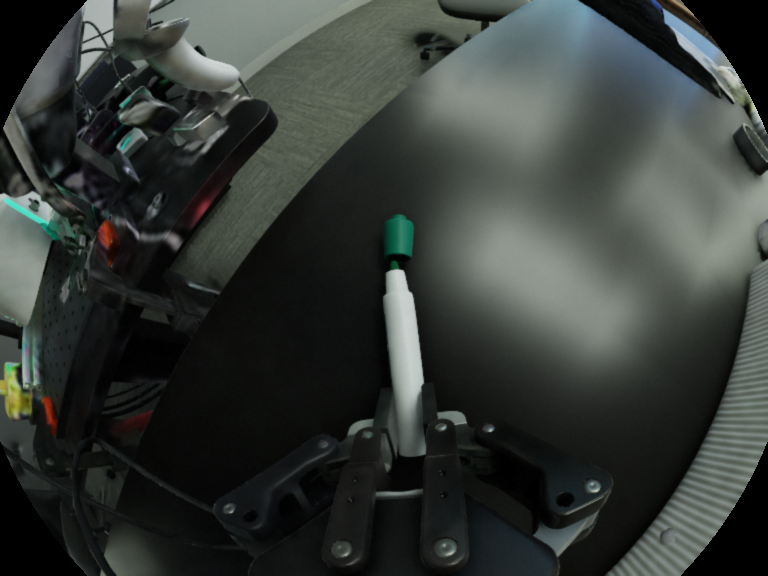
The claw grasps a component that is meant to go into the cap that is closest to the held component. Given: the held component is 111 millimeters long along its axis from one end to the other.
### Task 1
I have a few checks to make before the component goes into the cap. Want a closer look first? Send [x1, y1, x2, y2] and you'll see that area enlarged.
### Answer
[340, 230, 440, 330]
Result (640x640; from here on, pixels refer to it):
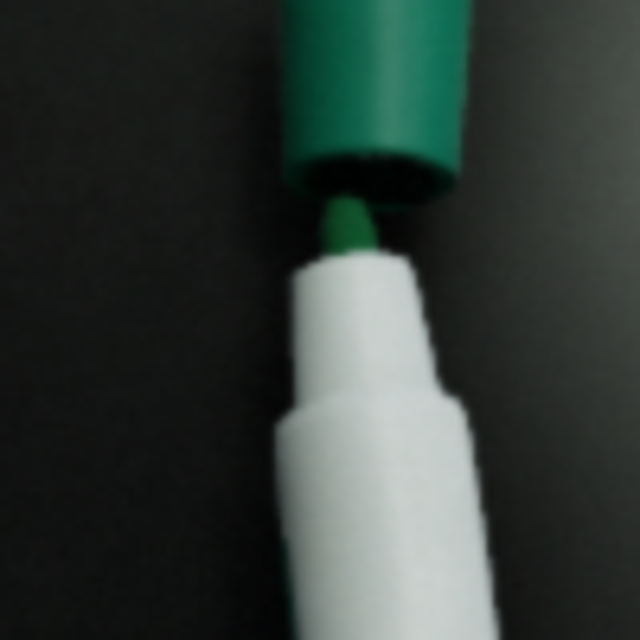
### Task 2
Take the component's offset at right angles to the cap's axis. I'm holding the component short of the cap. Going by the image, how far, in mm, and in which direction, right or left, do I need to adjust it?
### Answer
2.4 mm, right
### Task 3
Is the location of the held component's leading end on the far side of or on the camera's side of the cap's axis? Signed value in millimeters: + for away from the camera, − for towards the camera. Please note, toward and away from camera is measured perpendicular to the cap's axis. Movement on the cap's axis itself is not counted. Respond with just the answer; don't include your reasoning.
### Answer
-1.4
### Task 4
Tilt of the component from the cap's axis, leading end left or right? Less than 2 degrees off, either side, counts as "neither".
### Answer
Left
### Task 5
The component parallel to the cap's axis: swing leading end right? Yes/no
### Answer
Yes
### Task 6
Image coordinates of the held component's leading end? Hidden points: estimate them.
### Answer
(343, 201)
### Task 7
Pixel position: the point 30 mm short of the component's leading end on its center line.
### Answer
(380, 516)
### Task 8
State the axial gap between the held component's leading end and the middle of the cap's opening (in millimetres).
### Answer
2.6 mm
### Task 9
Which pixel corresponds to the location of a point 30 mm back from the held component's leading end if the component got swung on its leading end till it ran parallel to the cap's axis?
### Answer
(325, 519)
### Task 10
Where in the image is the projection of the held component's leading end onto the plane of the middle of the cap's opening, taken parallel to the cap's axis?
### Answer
(344, 176)
